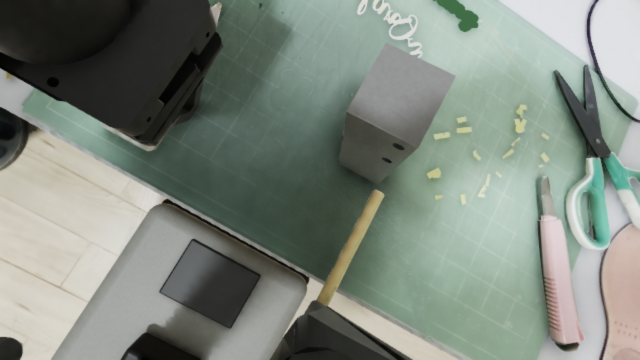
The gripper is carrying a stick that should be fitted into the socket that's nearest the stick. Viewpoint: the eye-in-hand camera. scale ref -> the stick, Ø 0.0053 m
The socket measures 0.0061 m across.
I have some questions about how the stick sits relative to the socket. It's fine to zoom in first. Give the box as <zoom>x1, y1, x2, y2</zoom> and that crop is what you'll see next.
<zoom>300, 110, 450, 260</zoom>
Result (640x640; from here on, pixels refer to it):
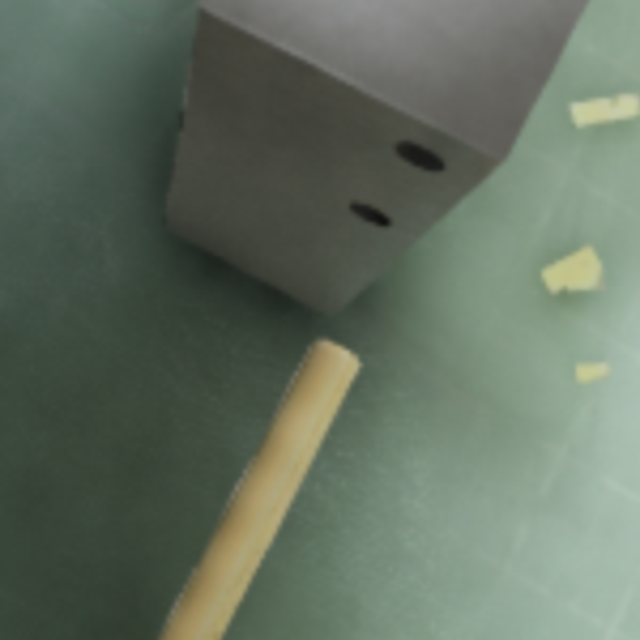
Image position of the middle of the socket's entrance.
(419, 156)
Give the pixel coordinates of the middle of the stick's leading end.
(337, 350)
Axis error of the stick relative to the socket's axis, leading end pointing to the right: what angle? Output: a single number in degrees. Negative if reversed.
-1
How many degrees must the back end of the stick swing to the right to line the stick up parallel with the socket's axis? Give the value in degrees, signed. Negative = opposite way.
-1
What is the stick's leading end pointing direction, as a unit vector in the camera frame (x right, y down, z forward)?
[0.48, -0.86, 0.17]
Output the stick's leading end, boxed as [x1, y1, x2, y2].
[314, 337, 361, 363]
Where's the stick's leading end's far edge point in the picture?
(334, 355)
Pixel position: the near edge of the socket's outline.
(424, 147)
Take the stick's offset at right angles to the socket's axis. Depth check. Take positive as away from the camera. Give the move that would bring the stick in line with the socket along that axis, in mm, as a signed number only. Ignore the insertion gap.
+8
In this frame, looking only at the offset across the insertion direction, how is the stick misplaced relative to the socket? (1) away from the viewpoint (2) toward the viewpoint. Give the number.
2
